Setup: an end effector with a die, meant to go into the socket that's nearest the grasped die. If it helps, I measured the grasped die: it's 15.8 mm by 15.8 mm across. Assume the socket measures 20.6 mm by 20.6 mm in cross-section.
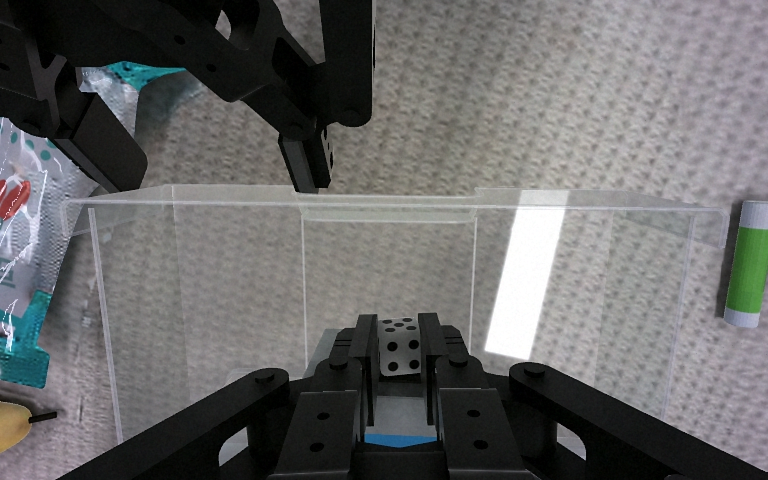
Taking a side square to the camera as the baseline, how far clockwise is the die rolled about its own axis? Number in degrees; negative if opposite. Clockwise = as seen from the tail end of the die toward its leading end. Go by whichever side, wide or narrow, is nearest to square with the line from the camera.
-9
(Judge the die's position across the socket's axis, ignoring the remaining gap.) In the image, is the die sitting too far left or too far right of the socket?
Left
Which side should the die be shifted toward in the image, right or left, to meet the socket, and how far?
Right, 2 mm
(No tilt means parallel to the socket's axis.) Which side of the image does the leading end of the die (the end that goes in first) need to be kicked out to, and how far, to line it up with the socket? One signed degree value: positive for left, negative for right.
3°
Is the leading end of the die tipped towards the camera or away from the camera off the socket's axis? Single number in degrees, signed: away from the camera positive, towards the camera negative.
1
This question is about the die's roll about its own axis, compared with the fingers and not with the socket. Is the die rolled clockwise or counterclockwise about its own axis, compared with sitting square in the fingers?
Counterclockwise
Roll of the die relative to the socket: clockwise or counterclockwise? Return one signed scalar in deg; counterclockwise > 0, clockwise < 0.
10
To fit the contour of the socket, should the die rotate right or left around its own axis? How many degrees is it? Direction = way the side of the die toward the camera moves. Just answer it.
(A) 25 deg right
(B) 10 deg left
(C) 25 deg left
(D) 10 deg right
B
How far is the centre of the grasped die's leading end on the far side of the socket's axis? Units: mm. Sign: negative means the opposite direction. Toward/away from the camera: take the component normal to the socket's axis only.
-8
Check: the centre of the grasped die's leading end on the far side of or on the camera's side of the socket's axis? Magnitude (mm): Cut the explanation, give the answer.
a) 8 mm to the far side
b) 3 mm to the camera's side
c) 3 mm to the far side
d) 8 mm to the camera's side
d
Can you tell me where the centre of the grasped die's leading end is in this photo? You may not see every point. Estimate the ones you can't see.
(400, 365)
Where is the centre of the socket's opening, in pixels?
(404, 366)
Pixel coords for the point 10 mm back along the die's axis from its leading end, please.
(399, 339)
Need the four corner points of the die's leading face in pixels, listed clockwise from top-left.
(376, 357), (416, 353), (425, 374), (381, 378)
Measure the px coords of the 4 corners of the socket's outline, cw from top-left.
(379, 353), (429, 355), (433, 381), (376, 379)
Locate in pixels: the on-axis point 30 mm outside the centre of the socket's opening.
(406, 291)
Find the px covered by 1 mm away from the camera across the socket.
1.3
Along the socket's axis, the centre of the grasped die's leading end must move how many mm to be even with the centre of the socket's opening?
4 mm
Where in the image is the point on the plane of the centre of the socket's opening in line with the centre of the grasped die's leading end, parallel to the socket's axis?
(400, 376)
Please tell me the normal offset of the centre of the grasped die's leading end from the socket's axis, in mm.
8
